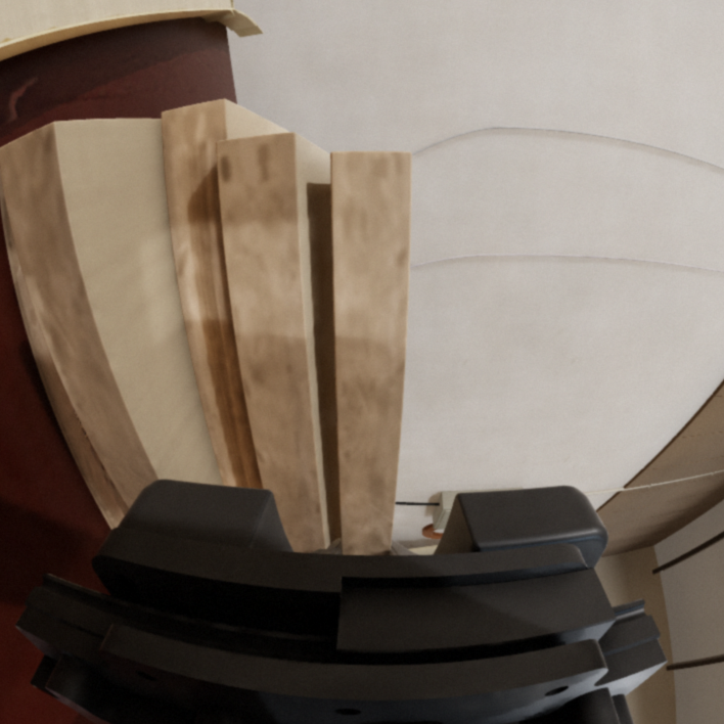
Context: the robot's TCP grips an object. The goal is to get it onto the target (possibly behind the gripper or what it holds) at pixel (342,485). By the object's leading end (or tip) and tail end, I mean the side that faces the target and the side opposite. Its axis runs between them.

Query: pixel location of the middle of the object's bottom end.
(351, 486)
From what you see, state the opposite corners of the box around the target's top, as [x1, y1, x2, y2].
[295, 129, 353, 689]
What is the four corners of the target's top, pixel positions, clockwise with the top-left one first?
(295, 129), (342, 161), (353, 560), (343, 689)
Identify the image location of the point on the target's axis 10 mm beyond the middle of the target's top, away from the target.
(363, 485)
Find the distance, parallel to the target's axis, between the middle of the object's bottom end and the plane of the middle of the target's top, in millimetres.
4 mm
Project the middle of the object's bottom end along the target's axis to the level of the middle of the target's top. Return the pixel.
(343, 486)
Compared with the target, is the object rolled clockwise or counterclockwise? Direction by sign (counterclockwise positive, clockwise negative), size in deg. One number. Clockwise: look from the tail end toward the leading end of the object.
-0.6
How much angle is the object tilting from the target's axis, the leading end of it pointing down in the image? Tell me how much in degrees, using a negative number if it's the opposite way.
-0.6
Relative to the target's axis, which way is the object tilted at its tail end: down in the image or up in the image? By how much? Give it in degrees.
Down, 0.6°
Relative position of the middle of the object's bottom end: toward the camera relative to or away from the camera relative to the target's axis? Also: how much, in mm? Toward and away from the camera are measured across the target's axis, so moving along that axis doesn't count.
Can't tell exactly from this view: somewhere between 2 mm away and 27 mm away. A closer look or another angle would help.
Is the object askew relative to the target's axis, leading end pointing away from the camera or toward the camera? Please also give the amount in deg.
Toward, 0.6°
